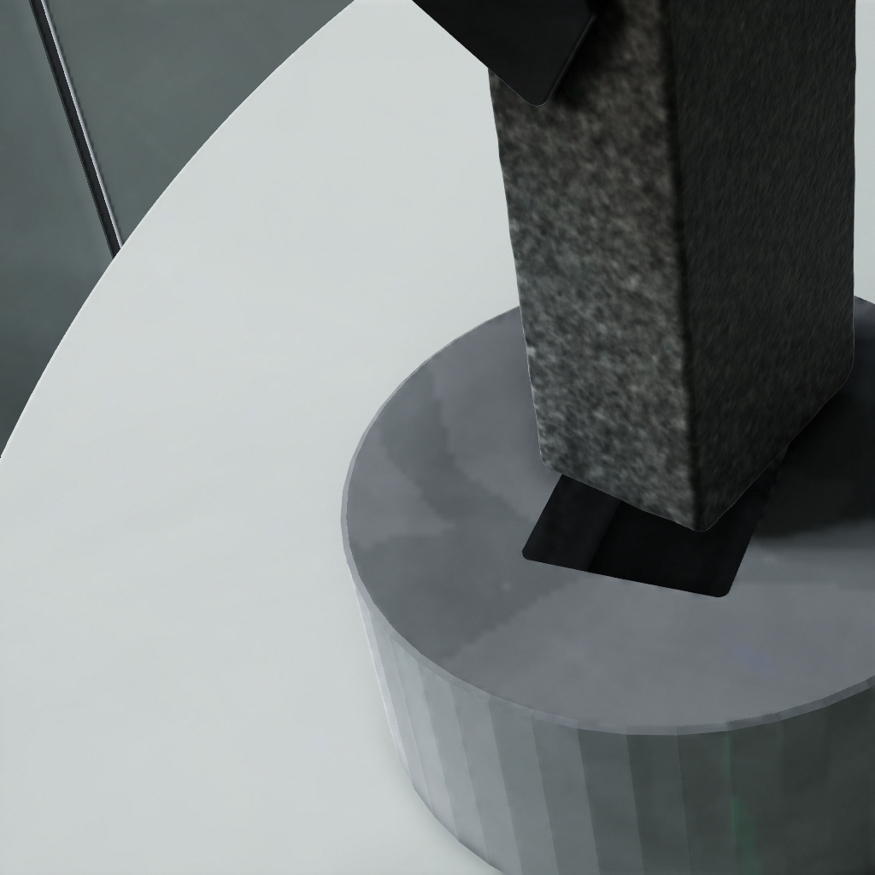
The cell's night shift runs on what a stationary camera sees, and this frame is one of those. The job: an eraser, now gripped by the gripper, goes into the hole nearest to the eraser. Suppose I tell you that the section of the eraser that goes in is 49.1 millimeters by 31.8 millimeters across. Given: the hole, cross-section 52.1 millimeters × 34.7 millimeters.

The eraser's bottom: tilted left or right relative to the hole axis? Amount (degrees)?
Left, 0.6°
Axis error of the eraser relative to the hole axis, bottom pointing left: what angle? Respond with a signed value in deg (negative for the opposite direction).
+0.6
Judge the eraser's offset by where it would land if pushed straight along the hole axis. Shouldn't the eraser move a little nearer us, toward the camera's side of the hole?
Yes
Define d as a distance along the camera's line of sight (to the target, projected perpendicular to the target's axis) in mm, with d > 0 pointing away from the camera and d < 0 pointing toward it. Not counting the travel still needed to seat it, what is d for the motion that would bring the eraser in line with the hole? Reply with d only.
-7.5
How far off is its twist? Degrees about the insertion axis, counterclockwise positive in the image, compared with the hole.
-16.0
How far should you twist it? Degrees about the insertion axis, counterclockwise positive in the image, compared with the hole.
+16.0
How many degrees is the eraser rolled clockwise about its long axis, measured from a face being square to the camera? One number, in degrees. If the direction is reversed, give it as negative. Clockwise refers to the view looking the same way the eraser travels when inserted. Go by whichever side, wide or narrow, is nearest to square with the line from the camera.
+35.4
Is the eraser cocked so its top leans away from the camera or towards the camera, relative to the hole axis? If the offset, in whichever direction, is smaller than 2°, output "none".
none
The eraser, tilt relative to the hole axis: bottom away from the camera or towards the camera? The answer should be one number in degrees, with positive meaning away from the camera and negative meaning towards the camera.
-0.8
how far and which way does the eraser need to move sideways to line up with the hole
5.5 mm left
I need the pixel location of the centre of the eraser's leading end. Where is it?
[700, 427]
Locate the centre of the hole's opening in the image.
[670, 469]
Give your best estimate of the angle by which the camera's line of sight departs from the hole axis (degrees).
47.4°
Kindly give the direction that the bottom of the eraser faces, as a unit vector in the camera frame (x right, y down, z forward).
[0.14, 0.75, 0.64]
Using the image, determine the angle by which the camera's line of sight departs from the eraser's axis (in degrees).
49.4°
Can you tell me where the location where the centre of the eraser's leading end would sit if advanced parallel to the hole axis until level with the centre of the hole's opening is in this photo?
[700, 436]
